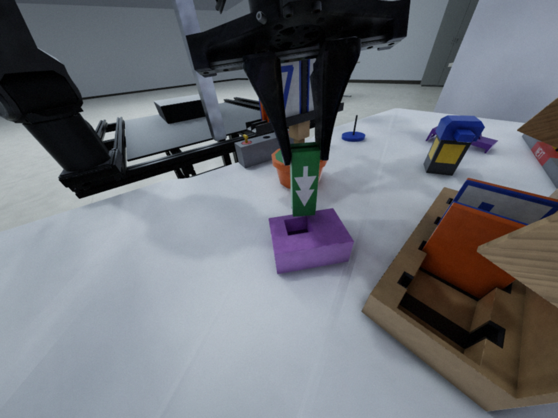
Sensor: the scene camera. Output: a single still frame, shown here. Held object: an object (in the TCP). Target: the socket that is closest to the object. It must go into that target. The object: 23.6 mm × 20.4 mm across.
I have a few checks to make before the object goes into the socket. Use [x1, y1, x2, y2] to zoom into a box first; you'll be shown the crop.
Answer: [250, 110, 390, 250]
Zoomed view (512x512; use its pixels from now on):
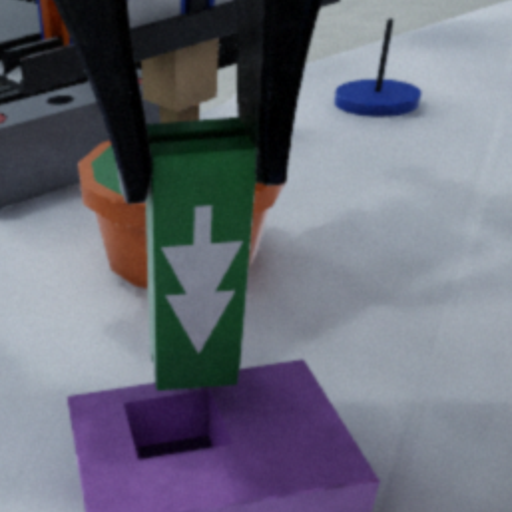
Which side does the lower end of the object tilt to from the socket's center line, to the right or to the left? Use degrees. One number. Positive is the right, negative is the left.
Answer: -1
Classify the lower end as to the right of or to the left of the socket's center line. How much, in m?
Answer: right, 0.005 m
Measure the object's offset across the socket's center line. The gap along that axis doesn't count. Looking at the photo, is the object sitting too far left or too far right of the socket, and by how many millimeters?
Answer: Too far right, 5 mm
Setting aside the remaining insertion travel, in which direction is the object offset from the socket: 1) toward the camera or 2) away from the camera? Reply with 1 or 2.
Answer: 2
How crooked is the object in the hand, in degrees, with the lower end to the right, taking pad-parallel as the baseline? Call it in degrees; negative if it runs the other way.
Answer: -3
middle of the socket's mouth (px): (176, 422)
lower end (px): (192, 367)
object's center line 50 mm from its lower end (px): (196, 213)
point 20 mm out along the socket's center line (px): (175, 368)
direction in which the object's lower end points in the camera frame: [0.06, 0.77, 0.63]
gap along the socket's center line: 0.006 m
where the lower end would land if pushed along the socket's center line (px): (192, 383)
